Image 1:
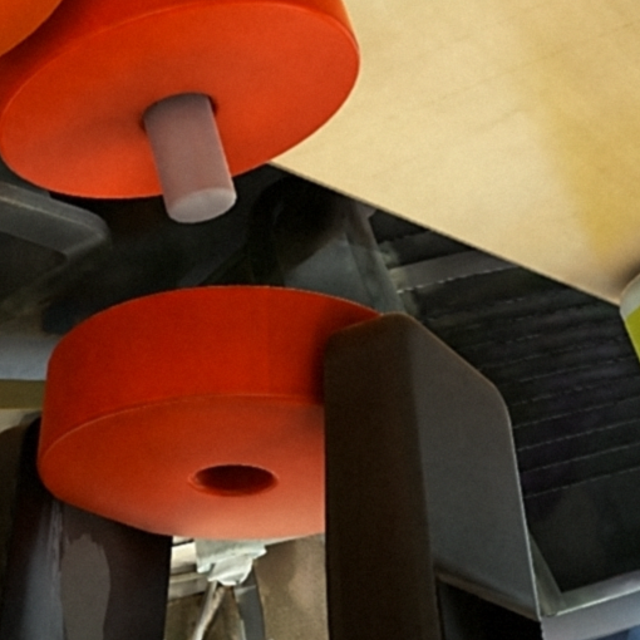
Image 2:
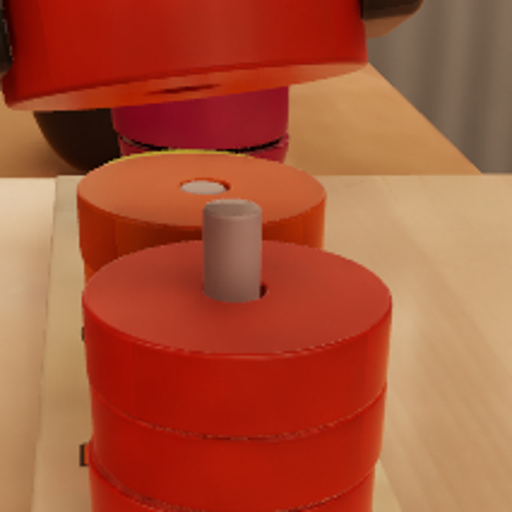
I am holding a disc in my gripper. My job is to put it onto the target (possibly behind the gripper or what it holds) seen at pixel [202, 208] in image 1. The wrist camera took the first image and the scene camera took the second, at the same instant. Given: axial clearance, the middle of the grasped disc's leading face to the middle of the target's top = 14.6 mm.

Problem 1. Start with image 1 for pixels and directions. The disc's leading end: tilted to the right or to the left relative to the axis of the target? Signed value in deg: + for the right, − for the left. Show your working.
Leading end at [240, 376]
10 mm back along its center line: [239, 476]
If it were straight, that would be at [266, 477]
The difference has a component of 26.1 px to the left
At about 10.79 px/mm, that's 26.1 / 10.79 = 2.4 mm
Its tail end leans asin(2.4 / 10) = 14° that way, so its leading end points to the right
Answer: 14
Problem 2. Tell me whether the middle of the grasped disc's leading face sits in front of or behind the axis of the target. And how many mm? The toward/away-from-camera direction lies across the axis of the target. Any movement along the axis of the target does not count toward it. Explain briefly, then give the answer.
Image 1: leading end at [240, 376], target at [202, 208]
Image 2: leading end at [189, 89], target at [231, 206]
Let g be the gap along the axis, d the offset away from image 1's camera, and s the offset to the right in image 1
s ≈ -0.7 mm
In image 1 it looks 16.8 mm out along the axis: 0.92 g + 0.4 d = 16.8
In image 2 it looks 11.6 mm out along the axis: 0.95 g - 0.28 d - 0.13 s = 11.6
Solving: g = 14.6 mm, d = 8.4 mm
Answer: behind, 8.4 mm
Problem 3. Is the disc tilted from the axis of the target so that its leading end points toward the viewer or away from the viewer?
away
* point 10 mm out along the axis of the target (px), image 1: [228, 304]
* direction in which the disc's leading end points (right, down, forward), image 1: [-0.01, -0.82, 0.58]
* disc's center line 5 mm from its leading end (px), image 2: [182, 37]
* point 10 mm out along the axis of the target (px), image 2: [232, 117]
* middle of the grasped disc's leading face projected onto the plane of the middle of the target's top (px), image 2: [191, 227]
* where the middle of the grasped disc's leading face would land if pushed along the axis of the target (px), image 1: [204, 242]
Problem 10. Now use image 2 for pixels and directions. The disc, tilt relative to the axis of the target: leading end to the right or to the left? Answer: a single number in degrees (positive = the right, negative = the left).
8
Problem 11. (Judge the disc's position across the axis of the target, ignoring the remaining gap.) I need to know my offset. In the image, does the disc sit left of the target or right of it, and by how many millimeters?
Left of it, 4.5 mm
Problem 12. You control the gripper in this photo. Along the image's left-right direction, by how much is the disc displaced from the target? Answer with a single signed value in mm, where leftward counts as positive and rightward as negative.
+4.5 mm
